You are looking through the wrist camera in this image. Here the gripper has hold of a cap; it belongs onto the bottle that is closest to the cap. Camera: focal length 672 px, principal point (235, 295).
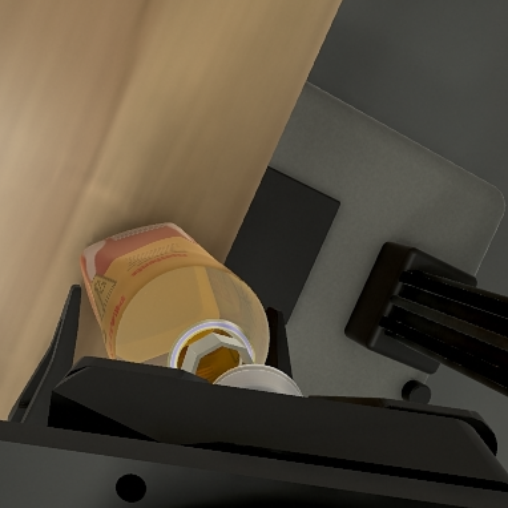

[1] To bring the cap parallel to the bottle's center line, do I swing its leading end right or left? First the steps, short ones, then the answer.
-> Leading end at (254, 413)
10 mm back along its center line: (254, 427)
If it were straight, that would be at (265, 426)
The difference has a component of 10.9 px left
At about 3.48 px/mm, that's 10.9 / 3.48 = 3.1 mm
Its tail end leans asin(3.1 / 10) = 18° that way, so its leading end points right
Final answer: Left
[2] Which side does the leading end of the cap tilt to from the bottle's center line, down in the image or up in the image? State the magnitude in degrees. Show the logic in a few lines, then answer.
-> Leading end at (254, 413)
10 mm back along its center line: (254, 427)
If it were straight, that would be at (265, 426)
The difference has a component of 0.2 px down in the image
At about 3.42 px/mm, that's 0.2 / 3.42 = 0.1 mm
Its tail end leans asin(0.1 / 10) = 1° that way, so its leading end points up in the image
Final answer: Up, 1°
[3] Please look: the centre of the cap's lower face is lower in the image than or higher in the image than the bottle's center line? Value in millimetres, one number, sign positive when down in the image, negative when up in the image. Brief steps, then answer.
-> Leading end at (254, 413), bottle at (223, 376)
Gap along the axis ≈ 32.2 mm
Pushed straight on, it lands at (224, 378)
Its miss has a component of 2.1 px down in the image
Scale that way ≈ 2.86 px/mm
Offset = 2.1 / 2.86 = 0.7 mm
Final answer: 0.7
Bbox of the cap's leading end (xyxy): [202, 363, 306, 461]
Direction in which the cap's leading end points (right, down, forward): [0.03, -0.21, 0.98]
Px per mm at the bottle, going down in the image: 2.9
